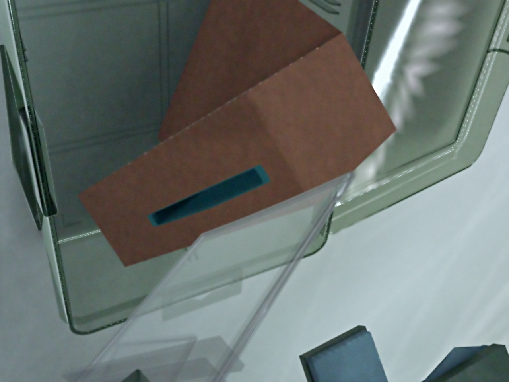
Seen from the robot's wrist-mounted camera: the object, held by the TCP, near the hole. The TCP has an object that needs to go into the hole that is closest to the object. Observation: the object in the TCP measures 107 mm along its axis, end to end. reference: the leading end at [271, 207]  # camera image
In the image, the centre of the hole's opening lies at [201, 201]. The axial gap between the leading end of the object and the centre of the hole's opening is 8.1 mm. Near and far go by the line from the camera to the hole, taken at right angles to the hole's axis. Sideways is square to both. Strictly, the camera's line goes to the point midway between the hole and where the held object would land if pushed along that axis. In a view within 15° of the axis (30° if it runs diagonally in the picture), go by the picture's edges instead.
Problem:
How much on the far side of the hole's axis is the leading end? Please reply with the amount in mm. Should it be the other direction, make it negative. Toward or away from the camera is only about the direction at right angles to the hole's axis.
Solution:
-31.5
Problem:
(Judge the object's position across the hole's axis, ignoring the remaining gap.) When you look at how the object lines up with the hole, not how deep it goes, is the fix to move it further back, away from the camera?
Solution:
Yes
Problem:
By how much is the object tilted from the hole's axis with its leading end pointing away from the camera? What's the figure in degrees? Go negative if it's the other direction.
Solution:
5
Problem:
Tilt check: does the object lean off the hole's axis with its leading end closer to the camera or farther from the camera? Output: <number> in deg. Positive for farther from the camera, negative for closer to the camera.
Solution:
5
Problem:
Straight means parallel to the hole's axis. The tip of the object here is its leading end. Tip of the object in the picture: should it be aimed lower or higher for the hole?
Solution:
lower
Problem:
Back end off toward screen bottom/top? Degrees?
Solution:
Toward screen bottom, 9°
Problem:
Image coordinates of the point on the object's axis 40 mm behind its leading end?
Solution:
[181, 330]
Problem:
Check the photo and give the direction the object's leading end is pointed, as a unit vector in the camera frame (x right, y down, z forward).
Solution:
[0.44, -0.56, 0.70]
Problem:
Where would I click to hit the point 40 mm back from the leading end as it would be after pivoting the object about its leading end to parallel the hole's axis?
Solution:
[151, 311]
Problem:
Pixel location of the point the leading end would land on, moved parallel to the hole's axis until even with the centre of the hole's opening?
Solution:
[290, 191]
